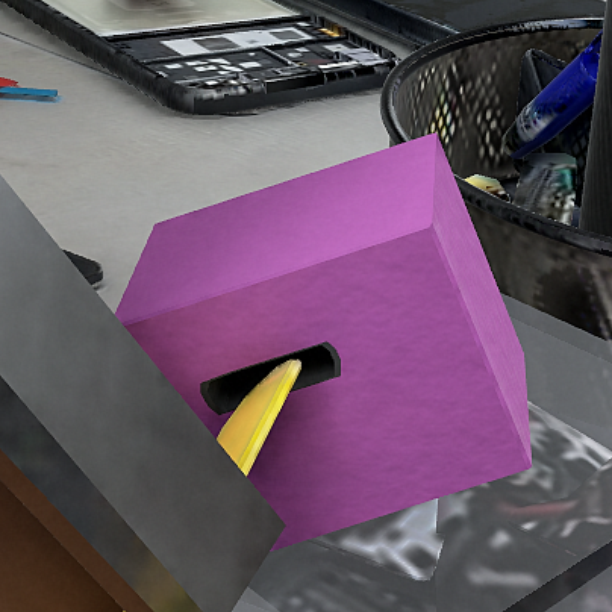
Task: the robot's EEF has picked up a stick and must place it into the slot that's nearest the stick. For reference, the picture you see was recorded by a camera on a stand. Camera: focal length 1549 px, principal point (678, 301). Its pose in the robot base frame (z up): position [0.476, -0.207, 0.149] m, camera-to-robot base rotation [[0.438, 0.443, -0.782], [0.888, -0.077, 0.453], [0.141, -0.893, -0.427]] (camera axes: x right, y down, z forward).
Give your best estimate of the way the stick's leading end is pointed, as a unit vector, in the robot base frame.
[-0.86, 0.50, 0.08]

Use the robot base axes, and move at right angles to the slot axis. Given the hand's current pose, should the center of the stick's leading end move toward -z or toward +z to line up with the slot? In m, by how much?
0.0005 m -z

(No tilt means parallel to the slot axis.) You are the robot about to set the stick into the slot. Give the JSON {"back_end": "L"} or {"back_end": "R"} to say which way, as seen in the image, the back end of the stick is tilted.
{"back_end": "L"}

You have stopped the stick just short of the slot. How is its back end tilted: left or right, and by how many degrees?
Left, 10°

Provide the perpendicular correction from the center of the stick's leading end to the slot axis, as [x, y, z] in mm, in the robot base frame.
[-0.1, -0.3, -0.5]
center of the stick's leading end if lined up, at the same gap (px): (271, 377)

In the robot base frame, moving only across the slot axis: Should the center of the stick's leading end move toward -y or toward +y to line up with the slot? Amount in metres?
0.0003 m -y

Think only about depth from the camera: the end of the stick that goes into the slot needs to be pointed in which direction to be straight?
Away from the camera

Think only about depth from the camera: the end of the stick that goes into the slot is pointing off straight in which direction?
Toward the camera

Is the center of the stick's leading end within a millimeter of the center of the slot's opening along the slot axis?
yes
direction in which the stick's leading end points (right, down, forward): [0.07, -0.50, 0.86]
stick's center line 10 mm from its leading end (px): (247, 423)
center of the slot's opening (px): (271, 378)

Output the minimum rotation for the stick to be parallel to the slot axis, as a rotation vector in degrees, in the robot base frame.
[-2, -5, 11]
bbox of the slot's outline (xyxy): [207, 345, 334, 411]
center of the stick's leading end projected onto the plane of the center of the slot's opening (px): (275, 374)
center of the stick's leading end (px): (275, 374)

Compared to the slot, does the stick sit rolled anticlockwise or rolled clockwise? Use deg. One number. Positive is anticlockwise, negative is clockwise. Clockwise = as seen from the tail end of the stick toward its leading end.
26

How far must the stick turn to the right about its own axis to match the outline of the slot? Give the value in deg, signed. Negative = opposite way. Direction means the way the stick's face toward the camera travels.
26
